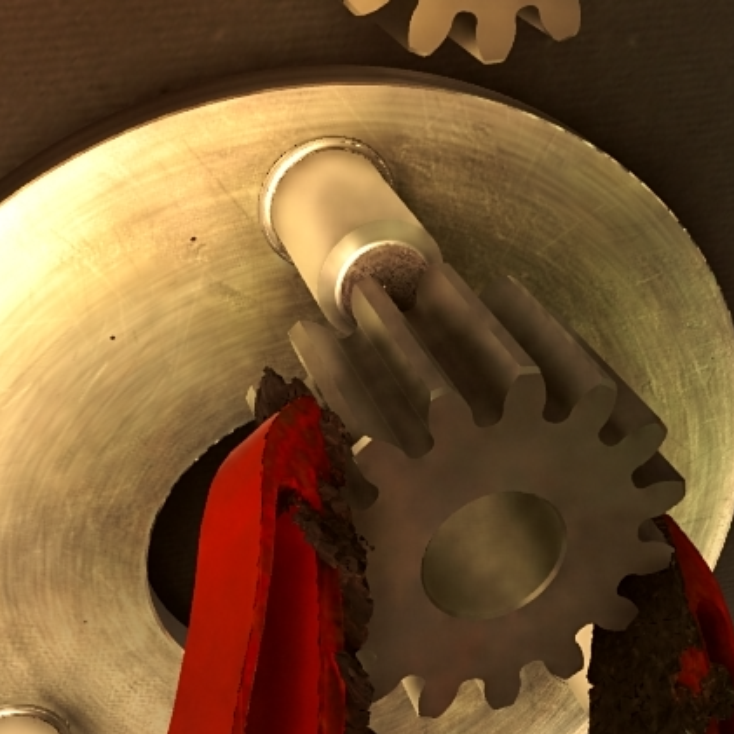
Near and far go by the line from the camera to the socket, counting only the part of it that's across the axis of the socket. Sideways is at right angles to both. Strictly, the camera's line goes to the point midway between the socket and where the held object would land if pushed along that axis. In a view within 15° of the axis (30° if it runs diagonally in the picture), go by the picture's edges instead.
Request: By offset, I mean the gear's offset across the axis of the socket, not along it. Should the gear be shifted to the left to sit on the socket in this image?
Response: Yes

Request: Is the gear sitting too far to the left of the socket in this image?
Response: No

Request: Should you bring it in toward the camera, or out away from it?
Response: Out away from it

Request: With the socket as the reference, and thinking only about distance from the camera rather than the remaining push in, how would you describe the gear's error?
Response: Closer to the camera than the target

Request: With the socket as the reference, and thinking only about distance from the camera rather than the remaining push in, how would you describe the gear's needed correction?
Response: Further from the camera
